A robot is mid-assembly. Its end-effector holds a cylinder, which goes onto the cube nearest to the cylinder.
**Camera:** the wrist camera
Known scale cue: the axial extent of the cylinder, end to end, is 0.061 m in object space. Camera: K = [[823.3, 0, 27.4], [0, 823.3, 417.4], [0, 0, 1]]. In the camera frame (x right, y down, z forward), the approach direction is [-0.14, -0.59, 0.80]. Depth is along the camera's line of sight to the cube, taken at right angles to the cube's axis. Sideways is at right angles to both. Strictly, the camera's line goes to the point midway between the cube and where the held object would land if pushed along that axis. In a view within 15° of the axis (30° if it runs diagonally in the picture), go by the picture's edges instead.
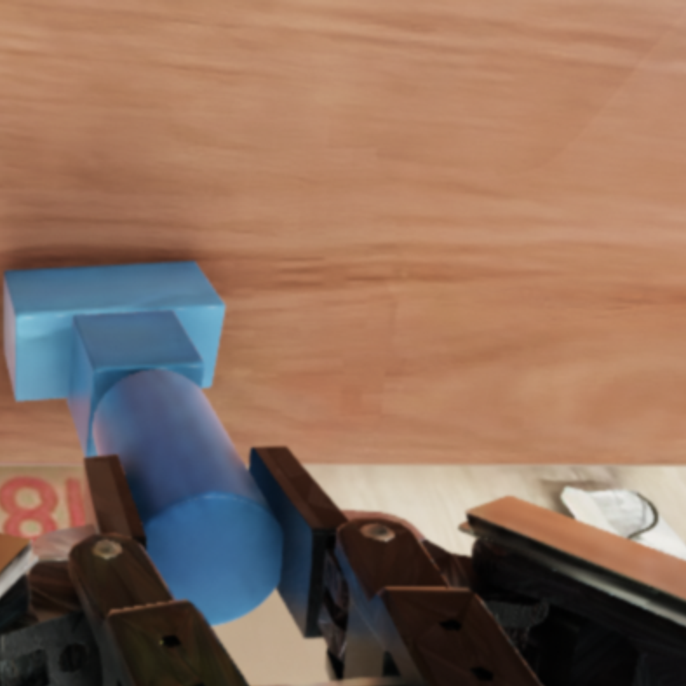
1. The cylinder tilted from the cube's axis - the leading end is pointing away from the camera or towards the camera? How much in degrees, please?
13 degrees away
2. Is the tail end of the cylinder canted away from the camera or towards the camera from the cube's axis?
towards
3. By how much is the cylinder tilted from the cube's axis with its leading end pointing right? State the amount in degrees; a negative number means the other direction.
1
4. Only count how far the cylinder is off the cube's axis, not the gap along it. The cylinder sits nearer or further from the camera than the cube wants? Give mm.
Nearer, 2.5 mm.
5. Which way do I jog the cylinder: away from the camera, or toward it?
away
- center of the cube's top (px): [144, 416]
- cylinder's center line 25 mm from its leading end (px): [170, 471]
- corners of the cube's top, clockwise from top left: [93, 370], [207, 363], [190, 458], [85, 465]
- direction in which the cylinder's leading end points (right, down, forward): [-0.03, -0.41, 0.91]
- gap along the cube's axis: 0.0070 m
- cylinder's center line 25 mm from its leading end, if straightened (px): [180, 489]
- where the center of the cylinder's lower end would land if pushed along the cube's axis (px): [144, 408]
